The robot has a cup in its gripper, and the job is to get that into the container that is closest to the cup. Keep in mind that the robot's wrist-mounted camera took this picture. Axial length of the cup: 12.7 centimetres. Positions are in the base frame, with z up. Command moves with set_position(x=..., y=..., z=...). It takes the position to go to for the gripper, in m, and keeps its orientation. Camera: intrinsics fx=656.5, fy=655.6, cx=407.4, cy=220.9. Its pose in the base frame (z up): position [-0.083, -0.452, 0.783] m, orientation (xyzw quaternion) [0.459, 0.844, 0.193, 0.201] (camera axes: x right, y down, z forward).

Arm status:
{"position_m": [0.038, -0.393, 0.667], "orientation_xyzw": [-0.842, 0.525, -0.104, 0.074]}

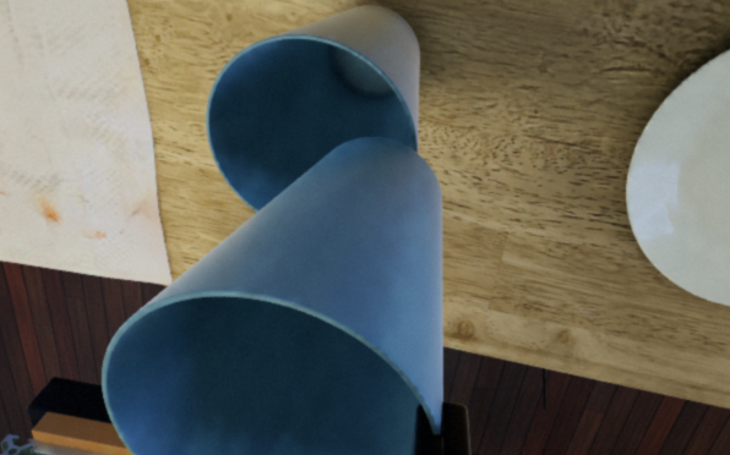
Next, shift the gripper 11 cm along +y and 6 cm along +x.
set_position(x=0.098, y=-0.283, z=0.667)
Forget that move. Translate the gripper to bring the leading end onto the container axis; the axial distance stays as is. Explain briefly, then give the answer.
Now at [0.038, -0.393, 0.667]
Move by [-0.003, -0.035, 0.000]
x: 0.038 - 0.003 = 0.035
y: -0.393 - 0.035 = -0.428
z: 0.667 + 0.000 = 0.667
Answer: set_position(x=0.035, y=-0.428, z=0.667)
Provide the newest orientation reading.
[-0.842, 0.525, -0.104, 0.074]
